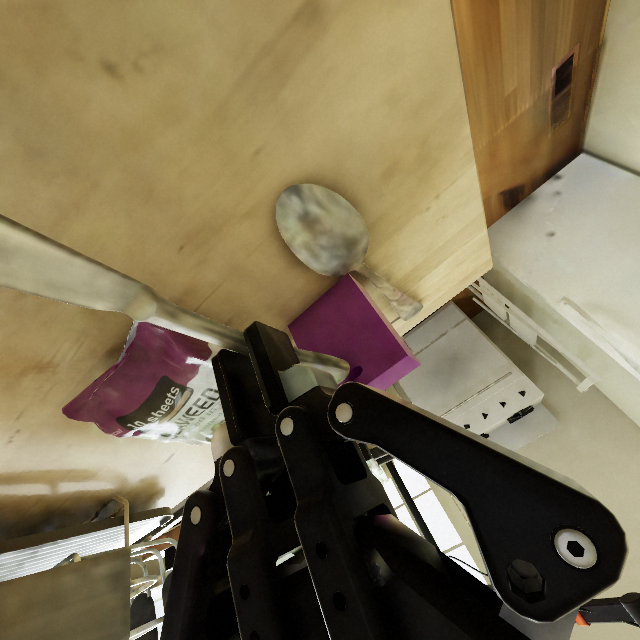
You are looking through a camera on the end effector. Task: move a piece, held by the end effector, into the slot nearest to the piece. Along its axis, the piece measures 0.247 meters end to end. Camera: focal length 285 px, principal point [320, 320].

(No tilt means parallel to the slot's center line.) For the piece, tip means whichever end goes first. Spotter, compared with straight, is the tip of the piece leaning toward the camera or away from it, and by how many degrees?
Toward the camera, 2°
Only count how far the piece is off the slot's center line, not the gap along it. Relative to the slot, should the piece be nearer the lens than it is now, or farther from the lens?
Nearer
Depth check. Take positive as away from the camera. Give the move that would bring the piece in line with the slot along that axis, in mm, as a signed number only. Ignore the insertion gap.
-2.1
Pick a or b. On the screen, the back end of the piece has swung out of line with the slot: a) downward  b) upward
b
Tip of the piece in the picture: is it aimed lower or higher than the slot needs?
lower
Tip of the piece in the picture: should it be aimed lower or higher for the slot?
higher
